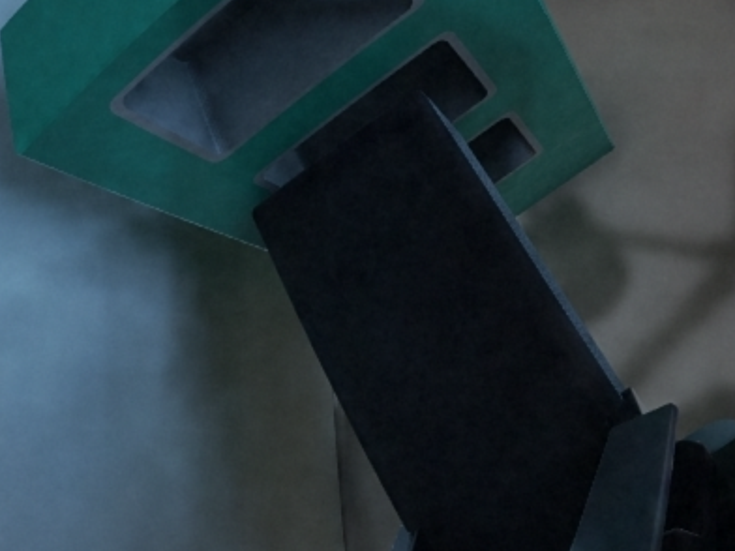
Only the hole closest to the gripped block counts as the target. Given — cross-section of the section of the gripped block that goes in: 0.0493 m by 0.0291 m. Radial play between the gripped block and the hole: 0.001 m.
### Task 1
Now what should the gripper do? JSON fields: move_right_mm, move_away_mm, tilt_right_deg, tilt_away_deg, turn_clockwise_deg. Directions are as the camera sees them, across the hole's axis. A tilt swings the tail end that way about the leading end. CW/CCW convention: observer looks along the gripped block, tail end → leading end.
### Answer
{"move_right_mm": 8.9, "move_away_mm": -7.3, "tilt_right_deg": -1, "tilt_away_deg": 0, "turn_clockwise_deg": -2}
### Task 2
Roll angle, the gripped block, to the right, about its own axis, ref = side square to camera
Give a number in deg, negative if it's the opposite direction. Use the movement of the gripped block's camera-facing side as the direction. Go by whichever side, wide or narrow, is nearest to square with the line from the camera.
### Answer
-13.4
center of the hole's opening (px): (379, 132)
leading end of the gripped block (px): (355, 166)
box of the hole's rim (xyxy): [259, 36, 490, 211]
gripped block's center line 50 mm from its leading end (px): (454, 343)
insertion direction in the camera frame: [-0.48, -0.79, 0.38]
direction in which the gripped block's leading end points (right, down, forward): [-0.49, -0.79, 0.38]
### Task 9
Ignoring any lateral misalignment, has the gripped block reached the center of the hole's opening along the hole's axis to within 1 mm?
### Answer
yes
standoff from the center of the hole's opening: 0.6 mm
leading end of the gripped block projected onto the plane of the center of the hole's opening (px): (354, 164)
